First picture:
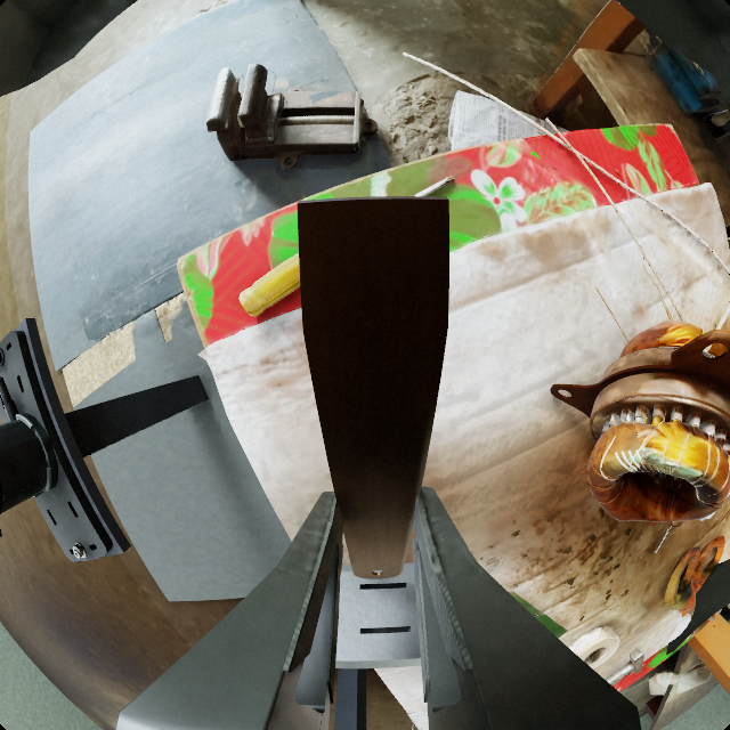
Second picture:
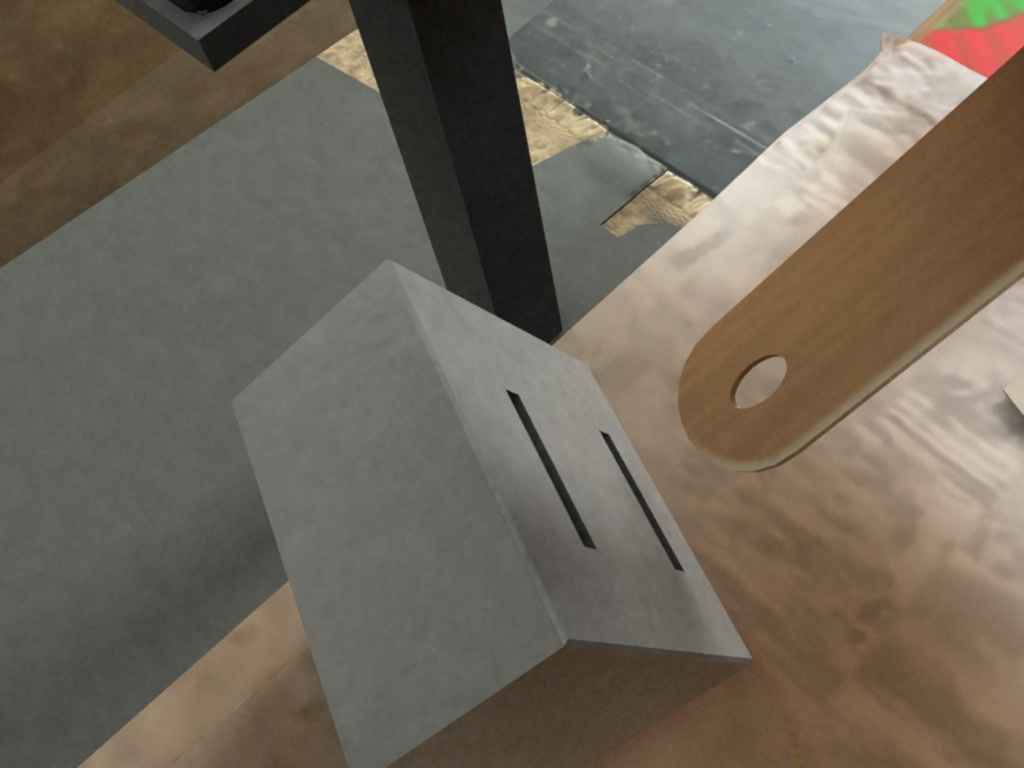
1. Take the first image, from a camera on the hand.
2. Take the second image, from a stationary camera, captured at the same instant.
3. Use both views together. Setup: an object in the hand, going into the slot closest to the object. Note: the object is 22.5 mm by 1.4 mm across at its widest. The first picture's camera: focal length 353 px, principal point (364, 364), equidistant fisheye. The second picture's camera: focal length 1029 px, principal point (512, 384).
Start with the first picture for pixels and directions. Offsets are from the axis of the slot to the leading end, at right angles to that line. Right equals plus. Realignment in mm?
3.0 mm
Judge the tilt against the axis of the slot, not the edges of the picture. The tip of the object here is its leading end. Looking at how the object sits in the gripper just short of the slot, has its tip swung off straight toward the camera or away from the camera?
Its tip has swung 8° away from the camera.
